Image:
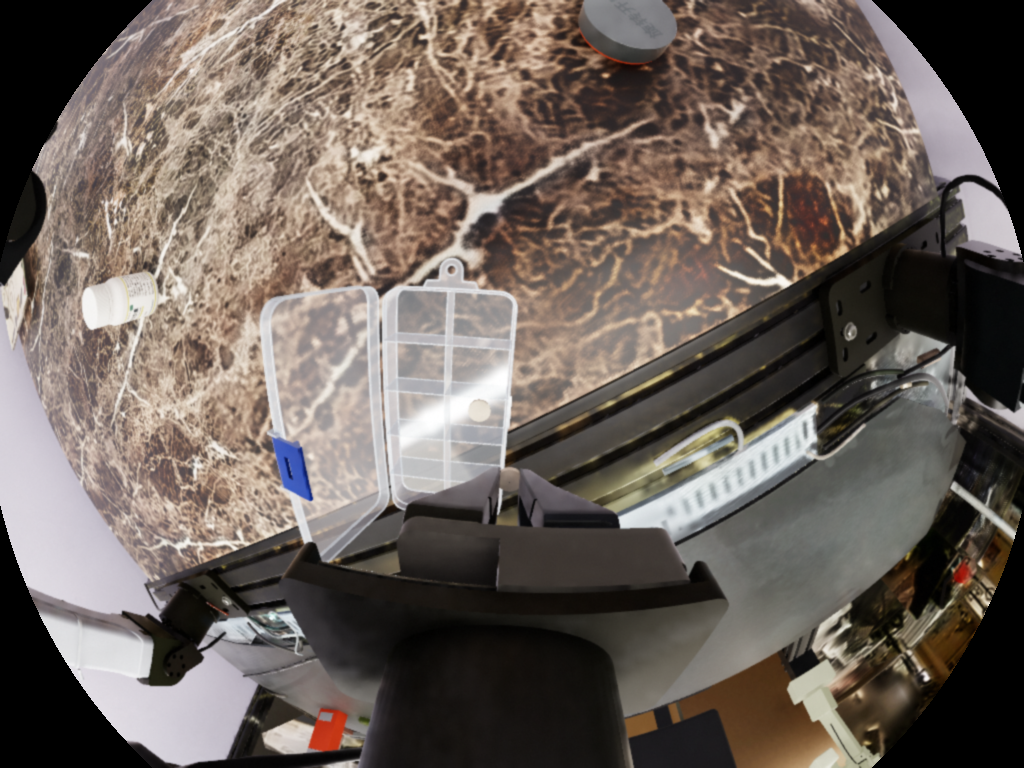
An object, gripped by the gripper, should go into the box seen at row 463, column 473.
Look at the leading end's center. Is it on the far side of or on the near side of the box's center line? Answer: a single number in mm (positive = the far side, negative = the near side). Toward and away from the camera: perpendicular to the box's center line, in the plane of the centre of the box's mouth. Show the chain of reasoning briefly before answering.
Leading end at [509, 476], box at [473, 463]
Gap along the axis ≈ 20.4 mm
Pushed straight in, it lands at [509, 454]
Its miss has a component of 12.8 px to the near side
Scale that way ≈ 1.64 px/mm
Offset = 12.8 / 1.64 = 7.8 mm
=> -7.8

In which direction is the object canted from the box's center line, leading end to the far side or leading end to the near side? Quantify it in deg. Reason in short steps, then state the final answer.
If it were straight, the object would be seen about 34° from end-on
It's seen about 34° from end-on
Its tail end leans 34 - 34 = 0°
=> 0°
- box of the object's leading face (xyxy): [496, 465, 522, 486]
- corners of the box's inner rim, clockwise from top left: [444, 441], [503, 445], [500, 484], [445, 479]
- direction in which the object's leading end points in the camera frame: [0.00, -0.33, 0.95]
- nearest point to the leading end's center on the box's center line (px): [469, 486]
